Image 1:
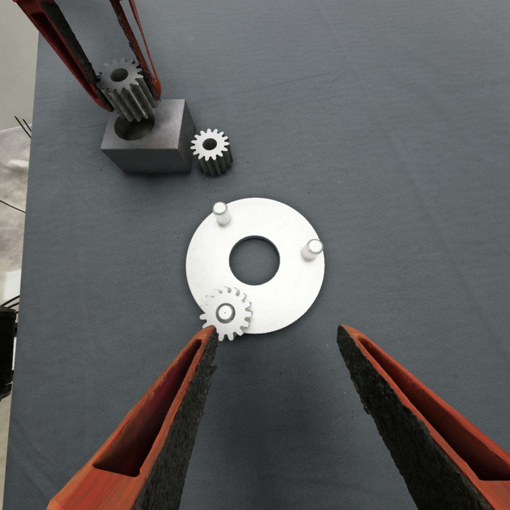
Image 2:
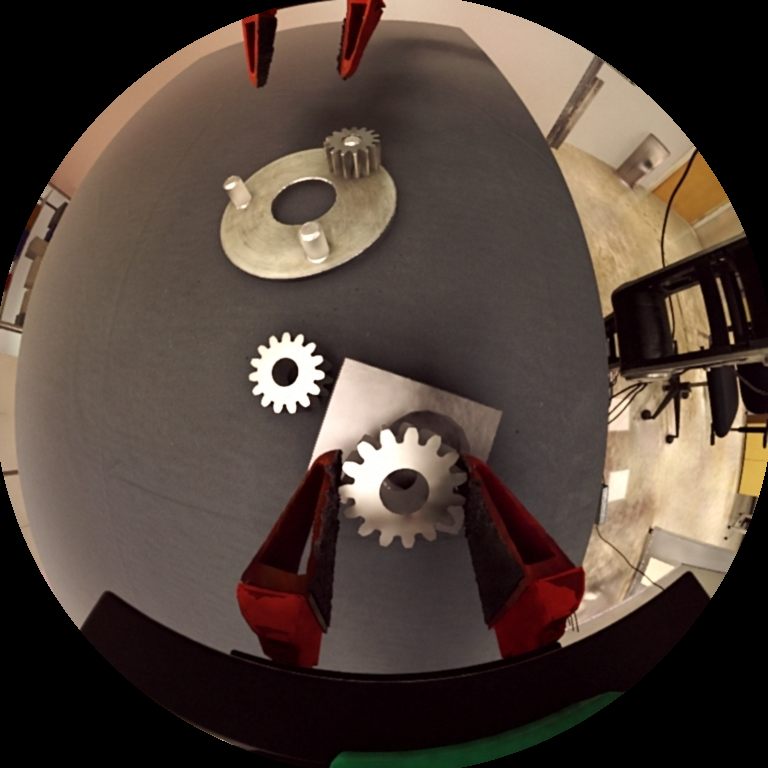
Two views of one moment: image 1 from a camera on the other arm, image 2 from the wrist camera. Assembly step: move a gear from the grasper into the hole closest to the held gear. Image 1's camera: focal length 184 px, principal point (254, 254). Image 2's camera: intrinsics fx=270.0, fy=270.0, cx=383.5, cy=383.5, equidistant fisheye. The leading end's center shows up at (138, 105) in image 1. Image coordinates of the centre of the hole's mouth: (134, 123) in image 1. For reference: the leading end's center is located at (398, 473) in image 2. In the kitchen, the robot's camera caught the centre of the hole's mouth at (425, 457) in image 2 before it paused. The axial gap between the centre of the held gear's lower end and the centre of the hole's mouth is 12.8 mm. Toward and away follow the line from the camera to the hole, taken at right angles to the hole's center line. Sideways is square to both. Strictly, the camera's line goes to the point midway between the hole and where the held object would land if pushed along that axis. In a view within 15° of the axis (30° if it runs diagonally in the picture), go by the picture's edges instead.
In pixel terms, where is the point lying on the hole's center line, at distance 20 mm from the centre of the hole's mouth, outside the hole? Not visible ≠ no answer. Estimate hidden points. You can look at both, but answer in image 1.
(120, 104)
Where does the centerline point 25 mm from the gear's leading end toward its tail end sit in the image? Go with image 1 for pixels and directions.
(119, 75)
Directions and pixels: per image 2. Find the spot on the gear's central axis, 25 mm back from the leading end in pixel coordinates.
(404, 491)
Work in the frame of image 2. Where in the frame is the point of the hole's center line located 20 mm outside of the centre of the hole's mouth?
(433, 466)
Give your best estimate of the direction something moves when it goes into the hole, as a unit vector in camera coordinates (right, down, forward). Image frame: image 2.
[-0.01, 0.08, 1.00]
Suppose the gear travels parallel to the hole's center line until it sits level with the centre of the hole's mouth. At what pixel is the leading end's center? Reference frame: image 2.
(396, 466)
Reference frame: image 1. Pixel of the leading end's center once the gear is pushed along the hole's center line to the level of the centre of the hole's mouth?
(145, 117)
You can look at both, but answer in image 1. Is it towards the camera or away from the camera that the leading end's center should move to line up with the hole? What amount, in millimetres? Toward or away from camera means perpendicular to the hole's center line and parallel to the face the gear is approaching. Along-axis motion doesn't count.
towards, 0.2 mm
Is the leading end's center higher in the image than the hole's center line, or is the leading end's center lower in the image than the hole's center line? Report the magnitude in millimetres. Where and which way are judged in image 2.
lower, 4.1 mm
